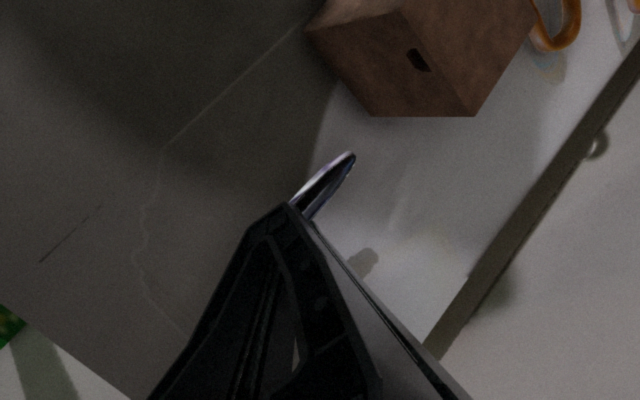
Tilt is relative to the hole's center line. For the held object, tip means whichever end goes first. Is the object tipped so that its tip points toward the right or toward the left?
Its tip points toward the right.
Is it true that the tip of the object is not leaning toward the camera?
No
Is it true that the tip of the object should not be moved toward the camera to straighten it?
Yes
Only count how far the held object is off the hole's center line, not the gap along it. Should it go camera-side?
No.
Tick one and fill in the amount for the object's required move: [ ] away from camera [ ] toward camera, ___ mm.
Away from camera, 1.9 mm
